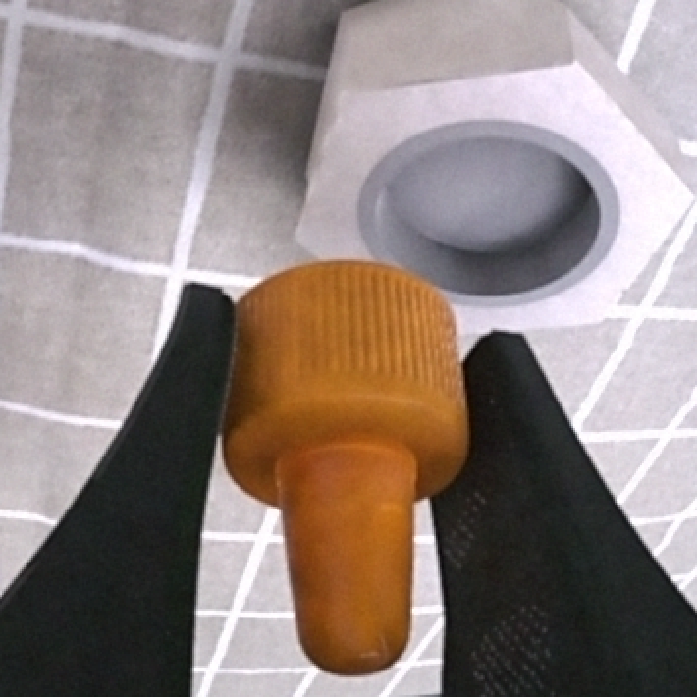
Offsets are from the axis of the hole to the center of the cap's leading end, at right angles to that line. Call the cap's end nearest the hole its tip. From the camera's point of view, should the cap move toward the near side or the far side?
Toward the far side.
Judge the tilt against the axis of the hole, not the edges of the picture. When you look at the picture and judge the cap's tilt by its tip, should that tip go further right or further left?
The tip should go further right.
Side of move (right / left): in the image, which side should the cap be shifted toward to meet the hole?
Right
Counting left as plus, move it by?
-20.0 mm
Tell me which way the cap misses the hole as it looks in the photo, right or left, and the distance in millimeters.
Left, 20.0 millimeters
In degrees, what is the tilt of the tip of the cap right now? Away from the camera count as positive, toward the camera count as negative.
+5°
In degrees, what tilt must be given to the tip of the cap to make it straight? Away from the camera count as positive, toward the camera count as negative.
-5°
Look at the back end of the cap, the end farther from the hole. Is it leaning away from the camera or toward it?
Toward it
